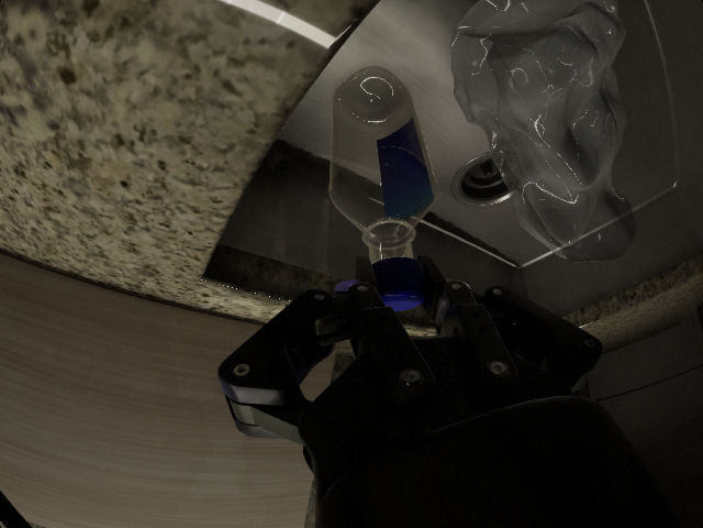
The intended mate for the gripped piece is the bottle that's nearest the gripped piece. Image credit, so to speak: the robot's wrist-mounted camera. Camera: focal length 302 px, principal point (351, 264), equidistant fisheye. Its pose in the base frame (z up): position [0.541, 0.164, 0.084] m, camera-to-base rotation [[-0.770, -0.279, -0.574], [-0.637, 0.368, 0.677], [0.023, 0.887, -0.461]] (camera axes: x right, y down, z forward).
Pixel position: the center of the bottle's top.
(392, 267)

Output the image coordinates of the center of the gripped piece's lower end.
(394, 269)

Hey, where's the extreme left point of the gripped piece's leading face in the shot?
(367, 272)

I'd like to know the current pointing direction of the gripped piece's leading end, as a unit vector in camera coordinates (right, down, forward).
[-0.03, -0.89, 0.45]

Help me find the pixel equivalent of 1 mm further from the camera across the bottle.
0.8

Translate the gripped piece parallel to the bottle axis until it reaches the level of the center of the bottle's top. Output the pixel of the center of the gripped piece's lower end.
(394, 262)

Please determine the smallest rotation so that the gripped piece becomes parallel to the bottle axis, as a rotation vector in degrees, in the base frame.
[0, 1, 0]

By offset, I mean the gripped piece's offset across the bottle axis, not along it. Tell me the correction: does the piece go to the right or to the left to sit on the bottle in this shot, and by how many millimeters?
To the left, 1.5 millimeters

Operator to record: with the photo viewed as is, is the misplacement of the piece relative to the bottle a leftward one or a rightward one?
Rightward

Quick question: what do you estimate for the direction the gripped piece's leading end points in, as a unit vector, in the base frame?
[0.01, -0.01, -1.00]

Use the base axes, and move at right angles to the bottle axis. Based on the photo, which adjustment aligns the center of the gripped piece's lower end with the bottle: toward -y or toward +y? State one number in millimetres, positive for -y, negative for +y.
-4.7

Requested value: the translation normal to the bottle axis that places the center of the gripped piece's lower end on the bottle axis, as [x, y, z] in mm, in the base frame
[-3.1, 4.7, 0.0]

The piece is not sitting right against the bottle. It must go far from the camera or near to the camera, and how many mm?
Far from the camera, by 5.4 mm.

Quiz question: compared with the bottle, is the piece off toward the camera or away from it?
Toward it

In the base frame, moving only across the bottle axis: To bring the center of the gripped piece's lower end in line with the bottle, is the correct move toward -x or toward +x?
-x

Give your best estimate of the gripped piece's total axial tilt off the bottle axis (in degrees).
1
